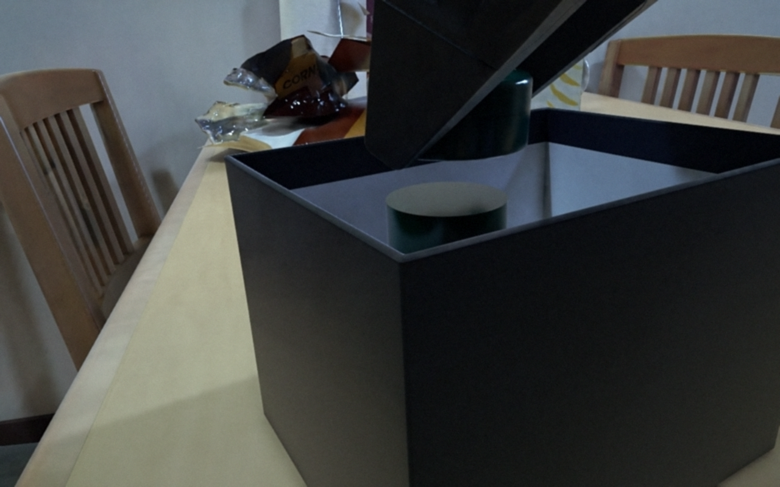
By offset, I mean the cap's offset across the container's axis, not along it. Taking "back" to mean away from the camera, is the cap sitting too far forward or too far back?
too far back
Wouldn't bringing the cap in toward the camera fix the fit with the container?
Yes
